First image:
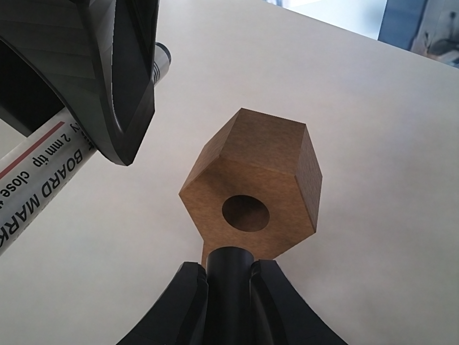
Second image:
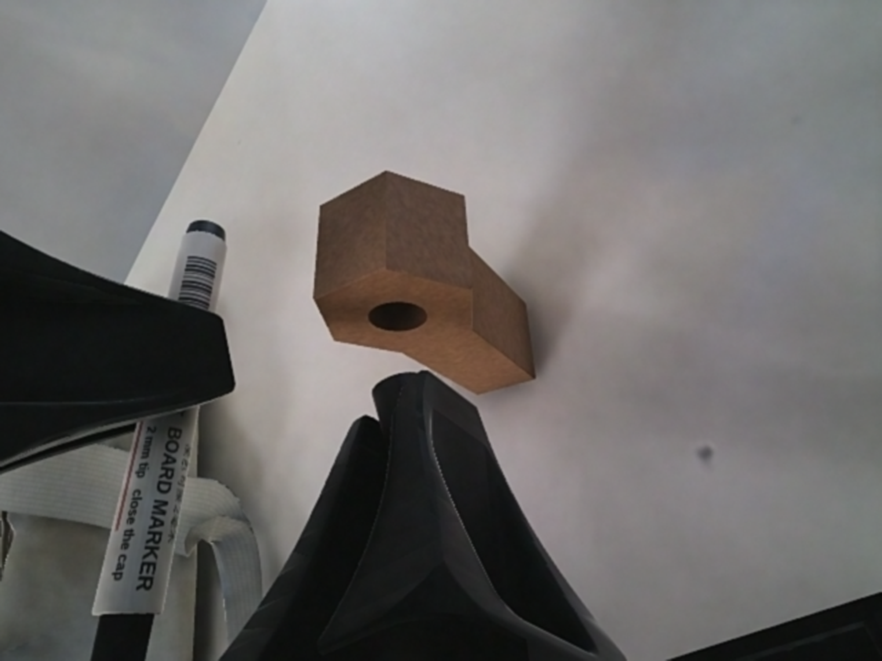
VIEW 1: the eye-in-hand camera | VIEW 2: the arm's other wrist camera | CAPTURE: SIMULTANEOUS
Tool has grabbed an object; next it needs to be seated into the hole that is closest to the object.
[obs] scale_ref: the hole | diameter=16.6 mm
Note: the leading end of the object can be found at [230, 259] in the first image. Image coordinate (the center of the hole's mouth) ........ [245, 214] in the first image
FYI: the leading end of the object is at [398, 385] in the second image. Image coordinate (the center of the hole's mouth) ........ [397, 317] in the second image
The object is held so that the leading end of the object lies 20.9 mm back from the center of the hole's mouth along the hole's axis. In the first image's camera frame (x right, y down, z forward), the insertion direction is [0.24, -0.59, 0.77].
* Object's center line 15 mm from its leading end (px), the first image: [230, 306]
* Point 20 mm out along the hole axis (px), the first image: [231, 258]
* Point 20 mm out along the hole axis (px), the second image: [398, 382]
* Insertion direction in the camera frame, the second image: [-0.04, -0.88, 0.47]
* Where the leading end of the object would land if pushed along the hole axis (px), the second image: [397, 317]
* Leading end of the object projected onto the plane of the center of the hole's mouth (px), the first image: [245, 213]

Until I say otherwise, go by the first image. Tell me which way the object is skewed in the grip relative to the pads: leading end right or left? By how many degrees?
0°

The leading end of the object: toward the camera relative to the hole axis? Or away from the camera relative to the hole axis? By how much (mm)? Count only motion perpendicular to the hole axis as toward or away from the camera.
0 mm

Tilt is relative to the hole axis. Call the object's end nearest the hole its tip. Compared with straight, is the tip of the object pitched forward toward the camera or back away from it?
The tip is pitched forward toward the camera.

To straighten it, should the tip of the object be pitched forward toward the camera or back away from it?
The tip should be pitched back away from the camera.

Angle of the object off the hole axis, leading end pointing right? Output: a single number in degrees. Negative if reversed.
-14

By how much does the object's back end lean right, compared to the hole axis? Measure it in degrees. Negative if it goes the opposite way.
14
